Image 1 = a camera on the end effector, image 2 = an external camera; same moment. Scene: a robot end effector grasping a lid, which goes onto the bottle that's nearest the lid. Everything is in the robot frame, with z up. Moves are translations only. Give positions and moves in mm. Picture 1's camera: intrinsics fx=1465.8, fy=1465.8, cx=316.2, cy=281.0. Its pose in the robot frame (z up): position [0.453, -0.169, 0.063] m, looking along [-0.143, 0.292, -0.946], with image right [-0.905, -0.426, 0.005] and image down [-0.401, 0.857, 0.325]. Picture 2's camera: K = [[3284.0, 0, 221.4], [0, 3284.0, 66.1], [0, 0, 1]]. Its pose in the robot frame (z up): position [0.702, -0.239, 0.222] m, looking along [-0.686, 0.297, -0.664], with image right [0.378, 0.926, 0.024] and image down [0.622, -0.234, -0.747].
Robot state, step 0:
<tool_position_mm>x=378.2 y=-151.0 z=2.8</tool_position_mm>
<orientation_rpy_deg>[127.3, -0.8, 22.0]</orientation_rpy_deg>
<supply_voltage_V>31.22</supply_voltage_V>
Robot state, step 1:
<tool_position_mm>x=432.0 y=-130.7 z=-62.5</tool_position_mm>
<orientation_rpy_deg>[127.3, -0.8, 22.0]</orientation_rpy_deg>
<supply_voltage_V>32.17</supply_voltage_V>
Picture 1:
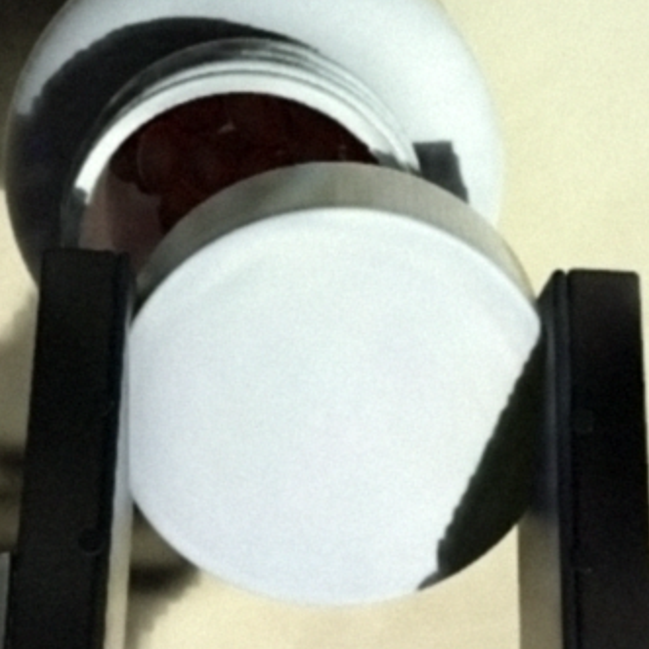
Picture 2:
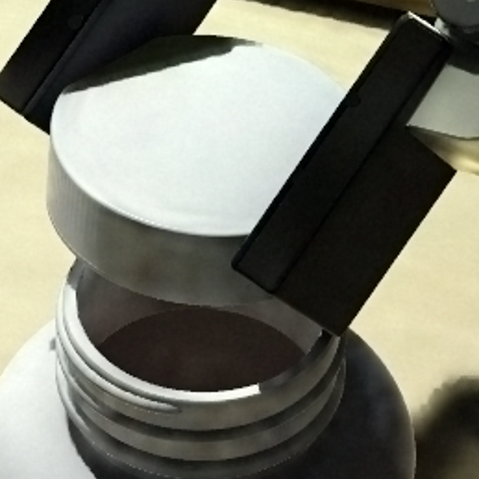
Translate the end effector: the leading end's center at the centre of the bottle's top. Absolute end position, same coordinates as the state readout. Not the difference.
x=443.6 y=-135.6 z=-67.3
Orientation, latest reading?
[127.3, -0.8, 22.0]
